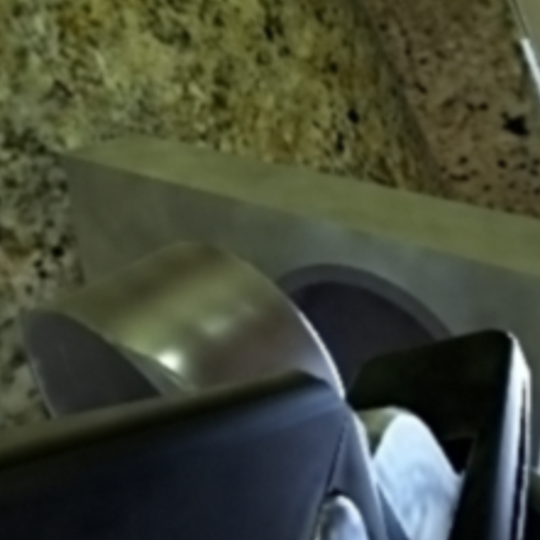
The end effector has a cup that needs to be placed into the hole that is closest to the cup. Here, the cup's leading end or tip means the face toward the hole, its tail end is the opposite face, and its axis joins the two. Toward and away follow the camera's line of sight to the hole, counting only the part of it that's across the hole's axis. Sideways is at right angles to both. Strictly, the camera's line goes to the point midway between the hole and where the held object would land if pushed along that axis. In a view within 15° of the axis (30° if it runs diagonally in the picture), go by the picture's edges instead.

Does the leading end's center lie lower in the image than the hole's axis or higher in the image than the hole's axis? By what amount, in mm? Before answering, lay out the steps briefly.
Leading end at (245, 356), hole at (357, 390)
Gap along the axis ≈ 36.3 mm
Pushed straight in, it lands at (326, 293)
Its miss has a component of 92.3 px up in the image
Scale that way ≈ 3.43 px/mm
Offset = 92.3 / 3.43 = 26.9 mm
Final answer: 26.9 mm higher
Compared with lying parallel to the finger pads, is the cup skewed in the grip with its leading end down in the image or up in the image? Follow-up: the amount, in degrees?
0 degrees
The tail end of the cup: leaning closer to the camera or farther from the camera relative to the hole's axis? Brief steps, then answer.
Leading end at (245, 356)
10 mm back along its center line: (215, 381)
If it were straight, that would be at (217, 378)
The difference has a component of 4.5 px farther from the camera
At about 2.57 px/mm, that's 4.5 / 2.57 = 1.8 mm
Its tail end leans asin(1.8 / 10) = 10° that way, so its leading end points closer to the camera
Final answer: farther
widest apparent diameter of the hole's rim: 242 px
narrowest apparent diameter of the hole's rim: 165 px
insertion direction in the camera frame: [0.52, -0.34, 0.78]
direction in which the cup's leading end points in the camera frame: [0.59, -0.45, 0.67]
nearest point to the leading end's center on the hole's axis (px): (285, 467)
